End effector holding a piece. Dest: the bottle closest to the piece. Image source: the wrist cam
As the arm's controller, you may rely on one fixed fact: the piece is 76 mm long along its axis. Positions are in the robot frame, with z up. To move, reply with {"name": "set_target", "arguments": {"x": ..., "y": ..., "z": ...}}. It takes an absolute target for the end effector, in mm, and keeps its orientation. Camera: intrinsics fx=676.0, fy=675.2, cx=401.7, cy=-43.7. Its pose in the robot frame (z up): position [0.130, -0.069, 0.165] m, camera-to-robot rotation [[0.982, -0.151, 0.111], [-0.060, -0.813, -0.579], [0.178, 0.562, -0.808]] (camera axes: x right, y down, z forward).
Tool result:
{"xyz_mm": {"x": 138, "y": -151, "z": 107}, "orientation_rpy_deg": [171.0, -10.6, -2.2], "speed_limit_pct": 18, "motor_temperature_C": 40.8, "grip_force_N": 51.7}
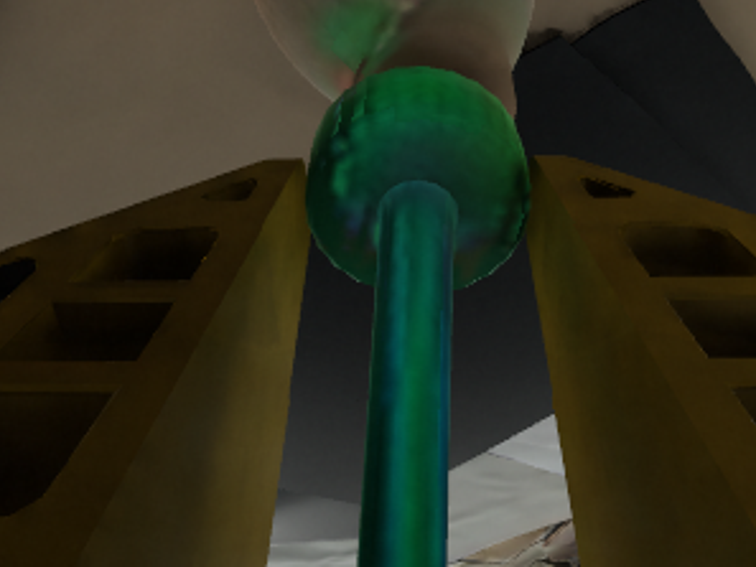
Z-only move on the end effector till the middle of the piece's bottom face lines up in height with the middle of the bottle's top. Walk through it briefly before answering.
Now at {"x": 138, "y": -151, "z": 107}
Move by {"x": 0, "y": 0, "z": -6}
x: 138 + 0 = 138
y: -151 + 0 = -151
z: 107 - 6 = 101
Answer: {"name": "set_target", "arguments": {"x": 138, "y": -151, "z": 101}}
